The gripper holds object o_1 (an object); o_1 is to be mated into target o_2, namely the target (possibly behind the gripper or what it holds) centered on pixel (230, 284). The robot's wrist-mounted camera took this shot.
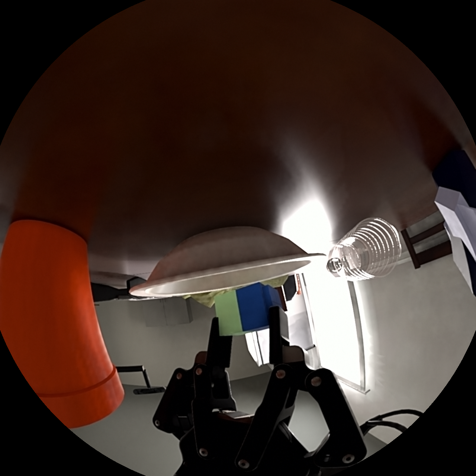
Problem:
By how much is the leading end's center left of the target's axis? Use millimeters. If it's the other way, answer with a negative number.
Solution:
-10
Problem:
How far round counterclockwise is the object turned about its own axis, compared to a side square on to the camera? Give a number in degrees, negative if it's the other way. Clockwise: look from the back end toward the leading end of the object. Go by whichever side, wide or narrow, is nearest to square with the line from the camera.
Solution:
23.7
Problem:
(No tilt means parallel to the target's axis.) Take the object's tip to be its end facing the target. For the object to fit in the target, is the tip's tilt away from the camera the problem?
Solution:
Yes
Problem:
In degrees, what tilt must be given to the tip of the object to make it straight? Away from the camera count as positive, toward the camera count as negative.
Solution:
-16.7°
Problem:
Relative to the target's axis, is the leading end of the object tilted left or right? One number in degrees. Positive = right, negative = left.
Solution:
1.2
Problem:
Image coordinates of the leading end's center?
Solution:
[244, 293]
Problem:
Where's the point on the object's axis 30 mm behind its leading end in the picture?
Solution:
[251, 329]
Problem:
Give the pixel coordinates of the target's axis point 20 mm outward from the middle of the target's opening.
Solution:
[235, 310]
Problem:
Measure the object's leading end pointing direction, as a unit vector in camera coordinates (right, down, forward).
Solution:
[-0.16, -0.81, 0.57]
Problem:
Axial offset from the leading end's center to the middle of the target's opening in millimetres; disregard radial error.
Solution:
9 mm
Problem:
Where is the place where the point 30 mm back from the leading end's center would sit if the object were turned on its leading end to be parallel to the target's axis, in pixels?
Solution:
[252, 328]
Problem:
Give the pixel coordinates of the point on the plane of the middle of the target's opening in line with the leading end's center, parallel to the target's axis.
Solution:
[242, 282]
